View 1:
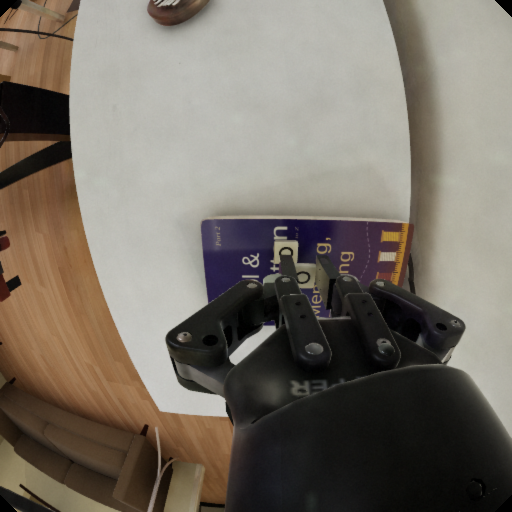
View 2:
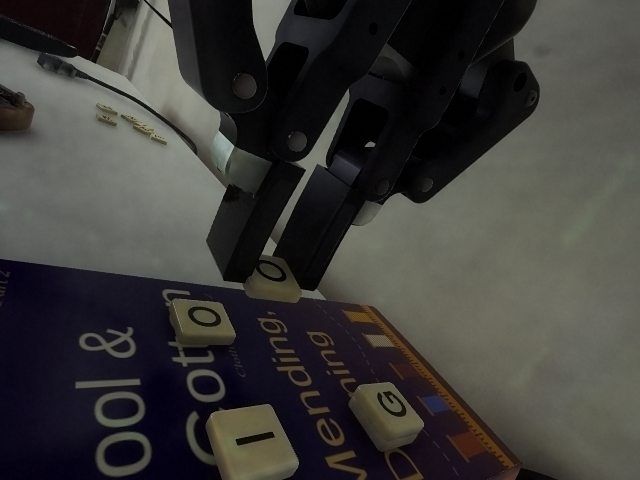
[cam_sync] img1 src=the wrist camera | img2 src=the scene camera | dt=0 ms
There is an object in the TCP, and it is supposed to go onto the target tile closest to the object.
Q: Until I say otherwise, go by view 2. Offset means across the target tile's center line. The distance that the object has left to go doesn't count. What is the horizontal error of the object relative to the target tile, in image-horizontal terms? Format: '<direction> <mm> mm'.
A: right 13 mm
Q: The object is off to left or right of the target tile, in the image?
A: Right
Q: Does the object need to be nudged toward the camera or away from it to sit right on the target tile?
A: Away from it
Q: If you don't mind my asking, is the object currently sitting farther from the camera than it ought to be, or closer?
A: closer
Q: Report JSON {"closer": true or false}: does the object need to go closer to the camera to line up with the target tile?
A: {"closer": false}
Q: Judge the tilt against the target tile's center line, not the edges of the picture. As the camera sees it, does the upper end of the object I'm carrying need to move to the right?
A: No
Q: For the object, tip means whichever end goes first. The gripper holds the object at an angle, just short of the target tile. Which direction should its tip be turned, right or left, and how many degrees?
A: Right, 3 degrees
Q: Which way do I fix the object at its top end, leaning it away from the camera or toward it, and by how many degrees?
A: Away from the camera, 6°
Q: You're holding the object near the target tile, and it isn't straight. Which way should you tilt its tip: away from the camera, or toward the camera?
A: toward
